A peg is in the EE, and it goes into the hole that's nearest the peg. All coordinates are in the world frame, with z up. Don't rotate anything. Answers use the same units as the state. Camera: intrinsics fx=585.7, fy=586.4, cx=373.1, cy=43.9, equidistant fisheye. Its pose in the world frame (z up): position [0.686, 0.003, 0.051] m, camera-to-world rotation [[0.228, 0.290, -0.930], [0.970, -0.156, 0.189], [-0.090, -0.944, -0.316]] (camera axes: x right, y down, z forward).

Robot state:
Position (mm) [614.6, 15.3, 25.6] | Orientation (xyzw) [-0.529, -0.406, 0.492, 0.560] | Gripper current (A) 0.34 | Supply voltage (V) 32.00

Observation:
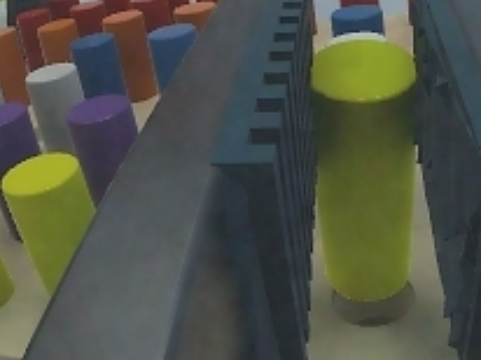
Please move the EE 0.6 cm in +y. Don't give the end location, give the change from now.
[0.0, 6.0, 0.0]
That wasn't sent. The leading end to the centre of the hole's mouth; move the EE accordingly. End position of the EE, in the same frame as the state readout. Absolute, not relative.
[616.1, 15.3, 20.2]
